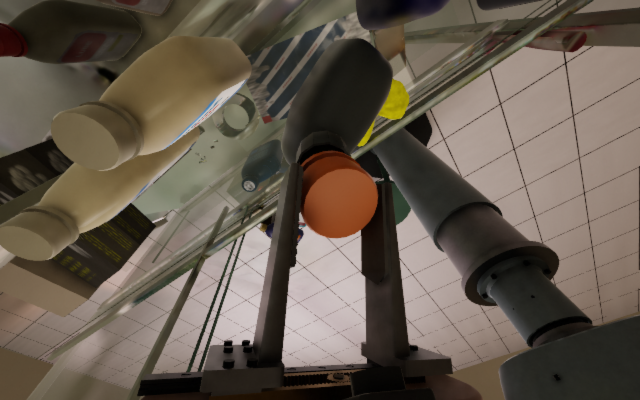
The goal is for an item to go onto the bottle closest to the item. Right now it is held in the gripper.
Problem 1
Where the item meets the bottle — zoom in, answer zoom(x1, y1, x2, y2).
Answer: zoom(220, 100, 360, 240)
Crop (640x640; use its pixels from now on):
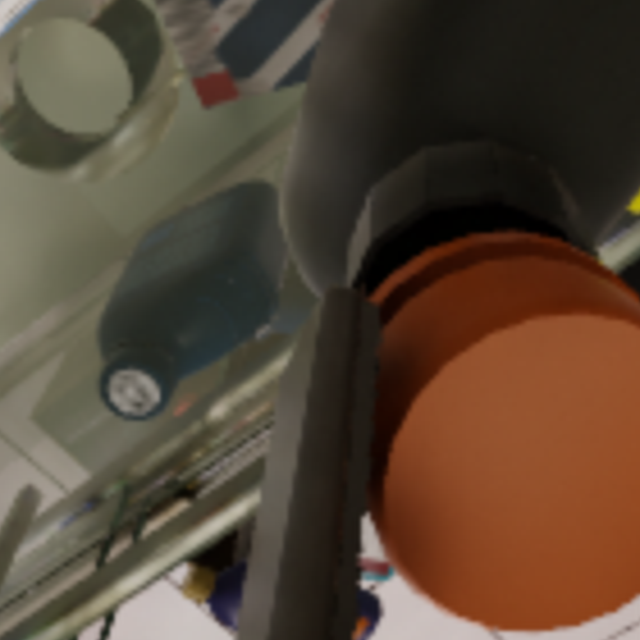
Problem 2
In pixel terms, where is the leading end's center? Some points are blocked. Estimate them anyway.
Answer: [496, 396]
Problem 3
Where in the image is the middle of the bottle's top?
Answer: [477, 321]
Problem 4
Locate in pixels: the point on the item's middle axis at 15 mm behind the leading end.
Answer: [526, 438]
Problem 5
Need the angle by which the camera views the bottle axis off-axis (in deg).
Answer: 26 degrees
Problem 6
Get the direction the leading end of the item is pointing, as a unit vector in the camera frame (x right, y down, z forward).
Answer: [-0.22, -0.40, 0.89]
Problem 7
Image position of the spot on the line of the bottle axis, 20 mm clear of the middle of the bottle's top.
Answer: [486, 386]
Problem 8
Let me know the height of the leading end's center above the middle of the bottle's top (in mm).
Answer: 17.3 mm
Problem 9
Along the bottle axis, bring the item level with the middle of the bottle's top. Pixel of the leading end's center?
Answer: [487, 340]
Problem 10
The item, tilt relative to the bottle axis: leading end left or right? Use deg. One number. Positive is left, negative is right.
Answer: 11
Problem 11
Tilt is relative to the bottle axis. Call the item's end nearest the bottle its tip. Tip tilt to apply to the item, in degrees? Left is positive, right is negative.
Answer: -11°
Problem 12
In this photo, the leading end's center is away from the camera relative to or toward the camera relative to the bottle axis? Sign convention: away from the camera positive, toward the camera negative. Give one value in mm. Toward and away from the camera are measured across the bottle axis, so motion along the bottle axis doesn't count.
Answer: 3.4
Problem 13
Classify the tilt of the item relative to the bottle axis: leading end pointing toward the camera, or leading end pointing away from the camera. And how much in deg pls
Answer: Away, 7 degrees
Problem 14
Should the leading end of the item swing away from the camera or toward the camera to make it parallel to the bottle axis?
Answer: Toward
